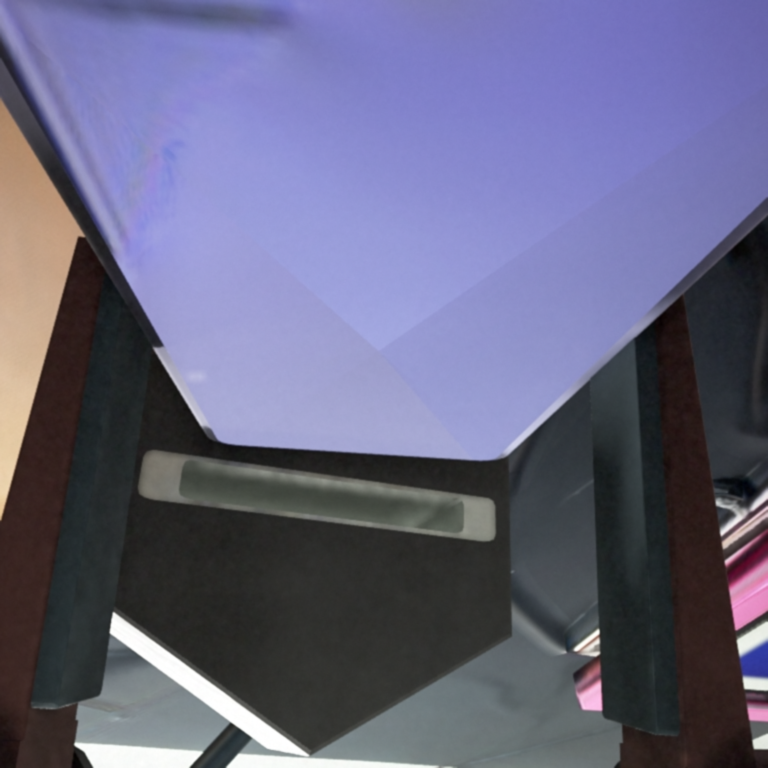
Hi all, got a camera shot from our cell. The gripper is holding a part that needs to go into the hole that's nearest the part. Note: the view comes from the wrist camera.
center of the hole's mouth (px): (329, 498)
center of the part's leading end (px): (358, 437)
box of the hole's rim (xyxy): [177, 459, 463, 534]
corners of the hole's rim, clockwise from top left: (183, 459), (463, 499), (463, 534), (177, 497)
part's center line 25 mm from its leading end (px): (363, 410)
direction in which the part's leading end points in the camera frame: [-0.07, 0.30, 0.95]
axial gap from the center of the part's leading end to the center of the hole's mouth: 8.5 mm
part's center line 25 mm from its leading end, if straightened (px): (392, 402)
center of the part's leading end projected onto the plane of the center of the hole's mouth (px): (348, 447)
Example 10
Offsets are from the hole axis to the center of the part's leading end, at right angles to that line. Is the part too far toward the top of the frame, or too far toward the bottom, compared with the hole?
Too far toward the top
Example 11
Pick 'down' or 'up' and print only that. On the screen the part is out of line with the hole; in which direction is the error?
up
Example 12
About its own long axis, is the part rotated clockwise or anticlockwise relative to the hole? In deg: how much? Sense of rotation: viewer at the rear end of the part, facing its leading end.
1° anticlockwise
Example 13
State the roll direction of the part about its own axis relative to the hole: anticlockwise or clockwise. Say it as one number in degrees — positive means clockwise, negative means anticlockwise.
-1
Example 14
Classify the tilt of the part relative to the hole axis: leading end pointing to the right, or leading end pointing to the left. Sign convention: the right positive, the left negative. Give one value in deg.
15
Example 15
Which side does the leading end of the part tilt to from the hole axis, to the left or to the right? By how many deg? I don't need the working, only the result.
15° right
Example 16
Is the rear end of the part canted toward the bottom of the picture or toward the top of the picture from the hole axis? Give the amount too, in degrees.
6° down
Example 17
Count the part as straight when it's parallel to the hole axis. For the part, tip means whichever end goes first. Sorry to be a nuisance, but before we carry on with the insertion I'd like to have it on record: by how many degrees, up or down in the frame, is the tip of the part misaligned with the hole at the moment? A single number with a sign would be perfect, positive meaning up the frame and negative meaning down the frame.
+6°
